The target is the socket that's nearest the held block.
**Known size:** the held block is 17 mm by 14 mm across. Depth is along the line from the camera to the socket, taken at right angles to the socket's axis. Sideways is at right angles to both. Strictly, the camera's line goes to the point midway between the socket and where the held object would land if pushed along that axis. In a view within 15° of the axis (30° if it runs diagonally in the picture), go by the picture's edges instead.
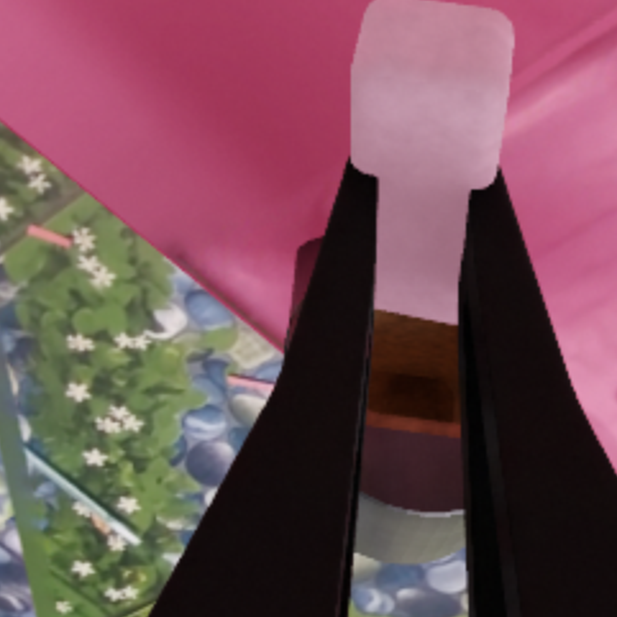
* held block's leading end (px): (415, 278)
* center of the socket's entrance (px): (420, 363)
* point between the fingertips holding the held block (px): (421, 169)
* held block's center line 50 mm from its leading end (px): (434, 35)
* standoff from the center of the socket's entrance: 21.4 mm
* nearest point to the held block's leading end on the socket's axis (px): (439, 312)
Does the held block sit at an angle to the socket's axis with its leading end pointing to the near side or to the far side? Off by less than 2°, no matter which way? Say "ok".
near side
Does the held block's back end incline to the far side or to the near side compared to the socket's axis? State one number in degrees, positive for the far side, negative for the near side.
+6
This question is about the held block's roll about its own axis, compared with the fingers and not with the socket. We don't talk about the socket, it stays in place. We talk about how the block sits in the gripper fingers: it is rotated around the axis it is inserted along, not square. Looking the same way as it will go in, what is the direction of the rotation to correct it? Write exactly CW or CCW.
CCW
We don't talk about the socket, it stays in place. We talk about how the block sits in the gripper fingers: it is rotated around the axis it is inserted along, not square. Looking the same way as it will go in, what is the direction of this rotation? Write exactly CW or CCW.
CW
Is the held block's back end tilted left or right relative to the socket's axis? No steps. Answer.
left
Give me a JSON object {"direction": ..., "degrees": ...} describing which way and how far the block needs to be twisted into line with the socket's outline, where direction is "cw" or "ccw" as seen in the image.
{"direction": "ccw", "degrees": 7}
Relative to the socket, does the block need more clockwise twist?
No.
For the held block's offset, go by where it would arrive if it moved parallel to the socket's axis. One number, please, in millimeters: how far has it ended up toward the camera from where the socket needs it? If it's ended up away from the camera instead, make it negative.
-3.3 mm
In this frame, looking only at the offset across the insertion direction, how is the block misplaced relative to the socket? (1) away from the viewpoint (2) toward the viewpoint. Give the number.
1
